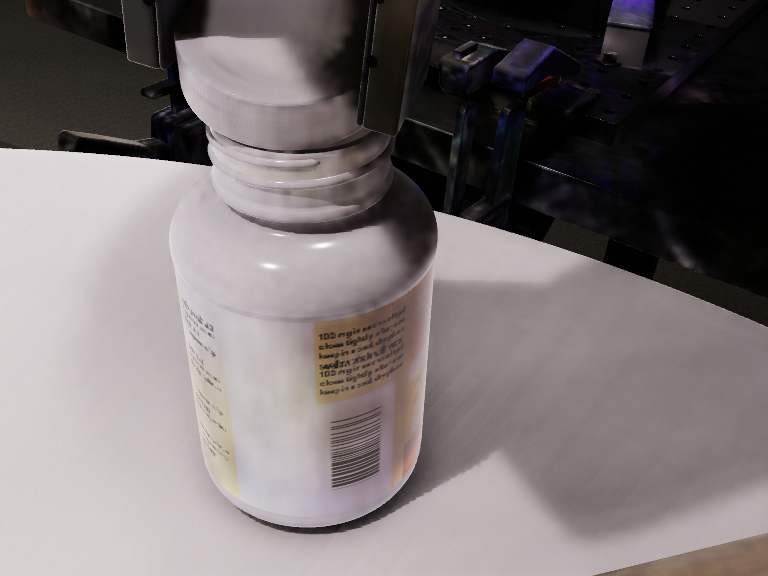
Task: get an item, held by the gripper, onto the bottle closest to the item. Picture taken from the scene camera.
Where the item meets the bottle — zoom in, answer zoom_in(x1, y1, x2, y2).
zoom_in(50, 0, 400, 350)
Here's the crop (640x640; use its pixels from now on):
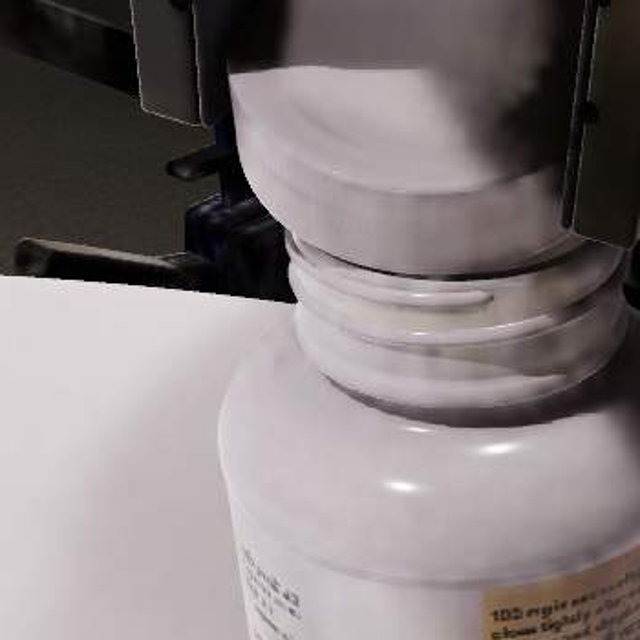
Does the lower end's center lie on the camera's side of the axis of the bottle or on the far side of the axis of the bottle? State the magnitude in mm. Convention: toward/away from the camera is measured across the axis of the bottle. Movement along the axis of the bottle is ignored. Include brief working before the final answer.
Lower end at (433, 130), bottle at (459, 203)
Gap along the axis ≈ 7.0 mm
Pushed straight on, it lands at (436, 193)
Its miss has a component of 10.4 px away from the camera
Scale that way ≈ 4.13 px/mm
Offset = 10.4 / 4.13 = 2.5 mm
Final answer: 2.5 mm to the far side
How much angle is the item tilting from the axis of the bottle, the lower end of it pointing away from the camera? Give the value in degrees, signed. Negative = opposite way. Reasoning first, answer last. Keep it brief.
If it were straight, the item would be seen about 67° from end-on
It's seen about 47° from end-on
Its top leans 67 - 47 = 20° towards the camera, so its lower end points away from the camera
Final answer: 20
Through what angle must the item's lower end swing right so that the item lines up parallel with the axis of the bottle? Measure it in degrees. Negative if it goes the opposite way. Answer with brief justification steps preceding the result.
Lower end at (433, 130)
10 mm back along its center line: (431, 54)
If it were straight, that would be at (429, 35)
The difference has a component of 0.9 px right
At about 10.16 px/mm, that's 0.9 / 10.16 = 0.1 mm
Its top leans asin(0.1 / 10) = 1° that way, so its lower end points left
Final answer: 1
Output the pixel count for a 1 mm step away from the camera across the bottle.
4.2
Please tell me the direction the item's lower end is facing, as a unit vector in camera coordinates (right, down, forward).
[-0.07, 0.53, 0.84]
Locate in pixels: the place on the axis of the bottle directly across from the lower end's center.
(457, 140)
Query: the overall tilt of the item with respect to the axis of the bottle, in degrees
20
